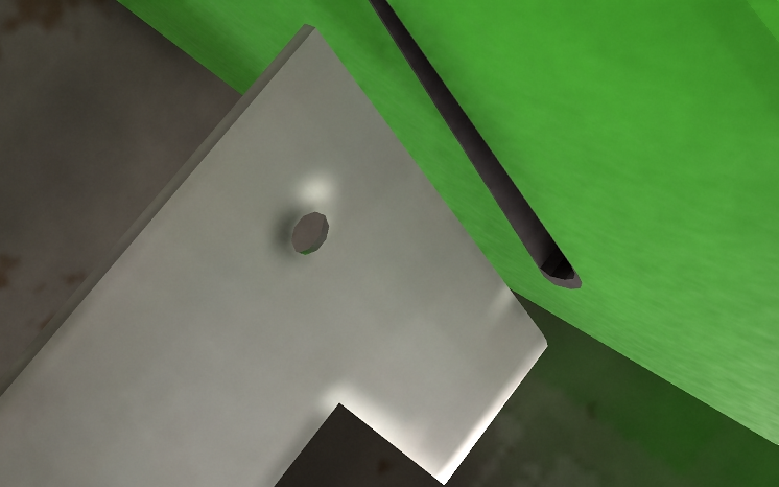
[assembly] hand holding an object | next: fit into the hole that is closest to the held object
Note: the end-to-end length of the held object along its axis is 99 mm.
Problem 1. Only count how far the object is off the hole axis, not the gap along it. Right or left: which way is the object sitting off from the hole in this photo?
right
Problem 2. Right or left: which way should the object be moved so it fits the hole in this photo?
left
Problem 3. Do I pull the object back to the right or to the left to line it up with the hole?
left
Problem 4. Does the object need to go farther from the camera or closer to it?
Farther from the camera, by 11.6 mm.
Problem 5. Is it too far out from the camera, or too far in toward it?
Too far in toward the camera, 11.6 mm.
